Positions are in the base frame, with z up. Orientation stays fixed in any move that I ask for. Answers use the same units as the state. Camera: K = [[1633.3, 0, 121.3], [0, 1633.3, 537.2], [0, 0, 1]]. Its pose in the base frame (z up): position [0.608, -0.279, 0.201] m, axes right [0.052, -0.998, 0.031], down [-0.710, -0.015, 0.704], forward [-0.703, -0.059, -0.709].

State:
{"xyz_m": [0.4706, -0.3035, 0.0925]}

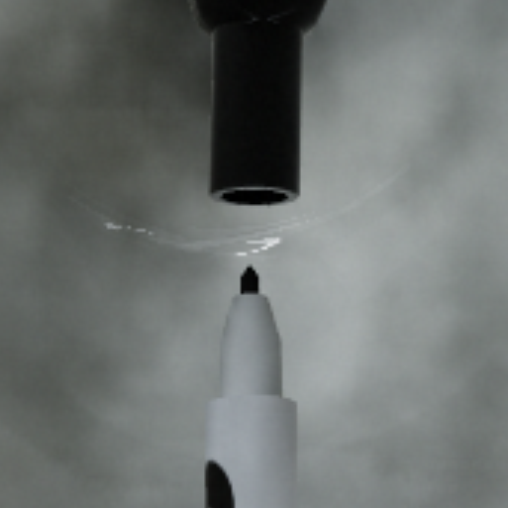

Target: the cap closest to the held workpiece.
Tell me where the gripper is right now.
[0.4706, -0.3035, 0.0925]
